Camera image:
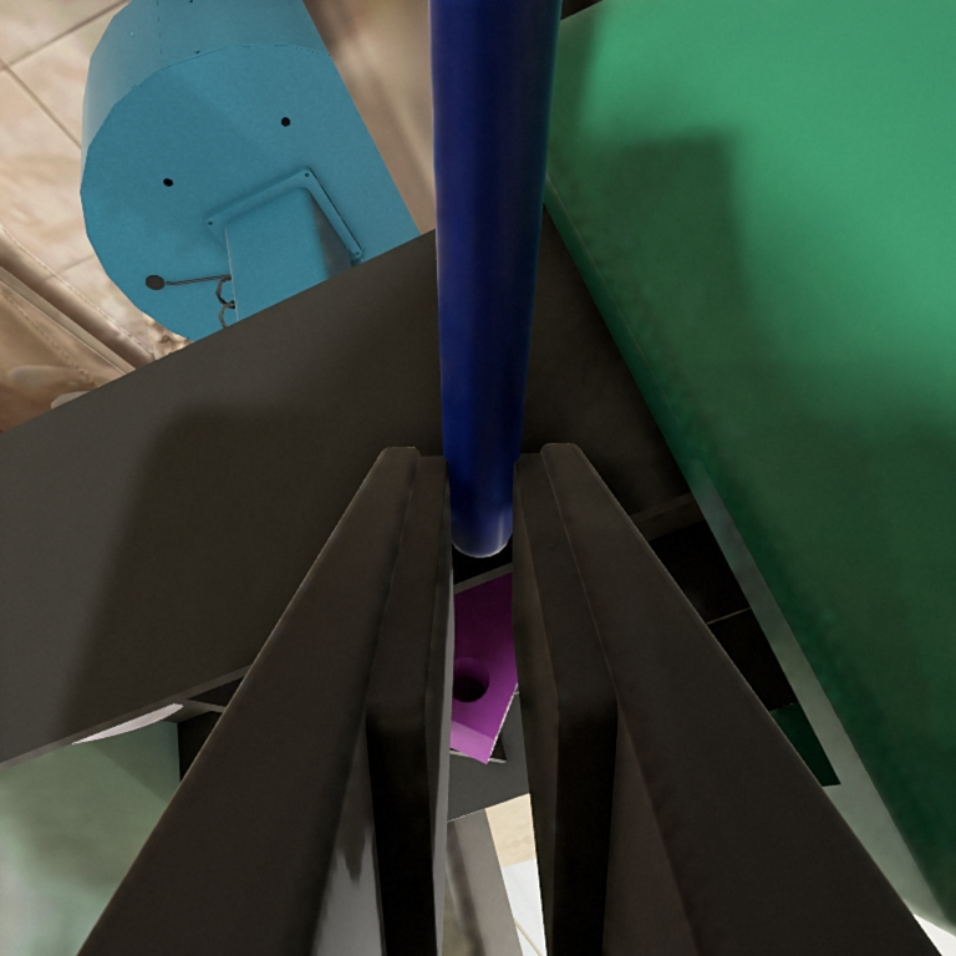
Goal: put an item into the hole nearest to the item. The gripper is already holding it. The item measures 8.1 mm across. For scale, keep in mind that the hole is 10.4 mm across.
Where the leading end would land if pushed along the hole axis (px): [464, 697]
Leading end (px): [479, 538]
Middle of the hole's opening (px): [467, 679]

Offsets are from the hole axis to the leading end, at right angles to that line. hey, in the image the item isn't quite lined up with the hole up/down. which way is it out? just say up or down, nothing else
down

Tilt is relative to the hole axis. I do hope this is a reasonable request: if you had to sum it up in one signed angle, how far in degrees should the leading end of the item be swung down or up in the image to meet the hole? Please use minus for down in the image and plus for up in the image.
+10°

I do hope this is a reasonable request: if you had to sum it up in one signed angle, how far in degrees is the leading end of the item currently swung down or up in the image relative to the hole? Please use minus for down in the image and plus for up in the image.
-10°

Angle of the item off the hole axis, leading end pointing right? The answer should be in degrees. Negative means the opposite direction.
1
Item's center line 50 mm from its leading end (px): [492, 103]
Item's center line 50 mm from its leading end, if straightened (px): [512, 171]
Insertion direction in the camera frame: [-0.04, 0.52, 0.85]
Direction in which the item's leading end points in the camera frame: [-0.02, 0.66, 0.75]
